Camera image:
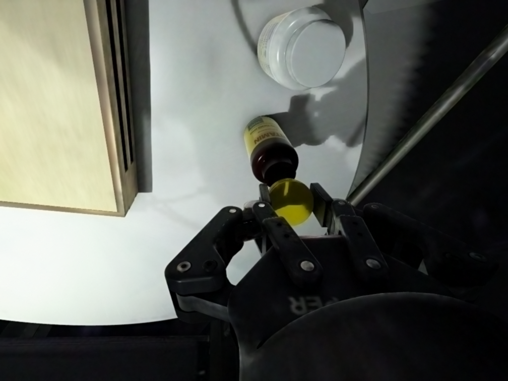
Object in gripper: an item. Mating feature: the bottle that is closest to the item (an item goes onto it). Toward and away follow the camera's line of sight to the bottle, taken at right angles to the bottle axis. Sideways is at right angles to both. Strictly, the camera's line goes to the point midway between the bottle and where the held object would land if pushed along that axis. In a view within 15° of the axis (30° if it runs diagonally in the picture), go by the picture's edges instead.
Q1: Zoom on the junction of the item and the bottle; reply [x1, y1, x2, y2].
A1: [220, 140, 320, 240]
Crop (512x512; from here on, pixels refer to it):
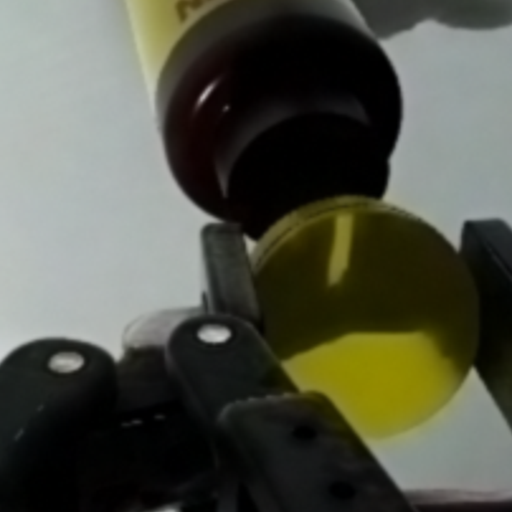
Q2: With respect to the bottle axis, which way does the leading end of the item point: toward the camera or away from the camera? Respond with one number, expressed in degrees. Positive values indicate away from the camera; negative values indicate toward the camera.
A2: 28
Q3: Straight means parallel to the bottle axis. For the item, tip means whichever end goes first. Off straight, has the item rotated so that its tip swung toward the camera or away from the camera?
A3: Away from the camera
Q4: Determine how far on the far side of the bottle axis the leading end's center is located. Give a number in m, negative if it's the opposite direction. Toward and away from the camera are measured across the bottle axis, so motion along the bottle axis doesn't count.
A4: 0.008
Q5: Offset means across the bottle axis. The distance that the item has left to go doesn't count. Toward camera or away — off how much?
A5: 8 mm away from the camera.
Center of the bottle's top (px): [308, 185]
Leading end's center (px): [346, 308]
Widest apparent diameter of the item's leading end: 229 px
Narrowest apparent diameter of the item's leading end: 217 px
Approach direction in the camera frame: [-0.14, -0.61, 0.78]
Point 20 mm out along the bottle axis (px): [335, 247]
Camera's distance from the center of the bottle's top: 19.5 cm
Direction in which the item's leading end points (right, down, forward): [-0.02, -0.19, 0.98]
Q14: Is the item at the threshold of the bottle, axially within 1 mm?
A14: No
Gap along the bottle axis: 0.027 m
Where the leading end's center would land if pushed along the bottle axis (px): [309, 219]
